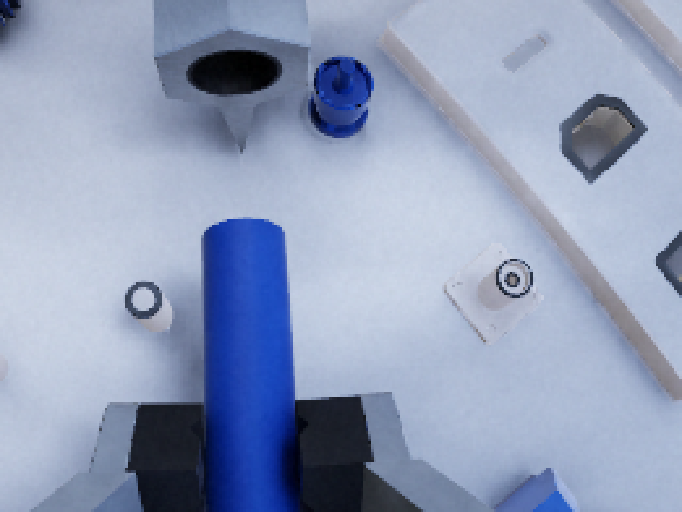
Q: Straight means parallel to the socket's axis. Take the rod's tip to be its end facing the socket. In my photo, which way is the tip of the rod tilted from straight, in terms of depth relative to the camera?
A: Away from the camera

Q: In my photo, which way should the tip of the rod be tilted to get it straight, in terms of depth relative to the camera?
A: Toward the camera

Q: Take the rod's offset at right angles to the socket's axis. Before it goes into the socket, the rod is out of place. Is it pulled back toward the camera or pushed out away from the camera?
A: Pushed out

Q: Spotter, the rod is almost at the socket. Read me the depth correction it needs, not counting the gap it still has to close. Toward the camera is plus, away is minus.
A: +2 mm

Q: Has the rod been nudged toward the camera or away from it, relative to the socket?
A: Away from it
